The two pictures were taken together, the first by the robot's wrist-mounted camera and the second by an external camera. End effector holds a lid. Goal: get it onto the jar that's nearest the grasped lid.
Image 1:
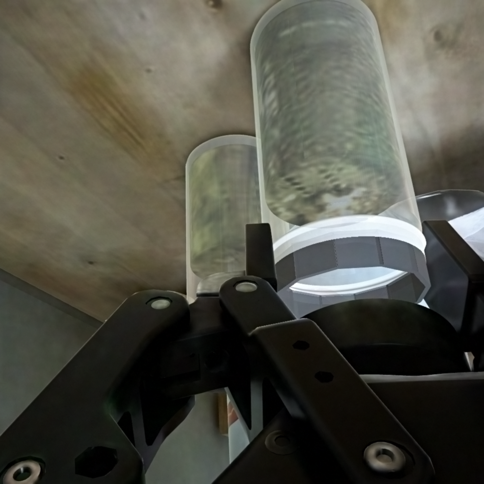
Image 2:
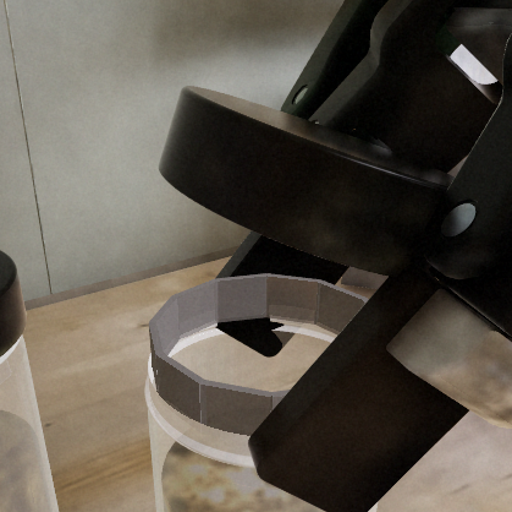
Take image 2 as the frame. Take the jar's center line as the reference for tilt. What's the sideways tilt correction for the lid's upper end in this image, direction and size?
Left, 18°
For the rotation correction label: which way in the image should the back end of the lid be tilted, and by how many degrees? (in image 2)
Left, 18°
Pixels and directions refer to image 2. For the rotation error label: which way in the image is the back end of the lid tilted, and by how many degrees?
Right, 18°
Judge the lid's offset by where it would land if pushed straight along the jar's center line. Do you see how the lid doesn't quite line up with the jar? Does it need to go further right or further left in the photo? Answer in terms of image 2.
It needs to go further left.
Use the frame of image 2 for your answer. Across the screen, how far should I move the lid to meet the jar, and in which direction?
5 mm to the left
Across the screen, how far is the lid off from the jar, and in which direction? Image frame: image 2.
5 mm to the right
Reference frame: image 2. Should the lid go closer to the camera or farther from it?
Closer
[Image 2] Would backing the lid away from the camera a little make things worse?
Yes
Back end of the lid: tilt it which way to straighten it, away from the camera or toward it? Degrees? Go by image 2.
Toward the camera, 8°
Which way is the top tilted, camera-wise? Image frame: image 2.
Away from the camera.
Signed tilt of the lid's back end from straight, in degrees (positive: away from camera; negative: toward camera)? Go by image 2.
+8°
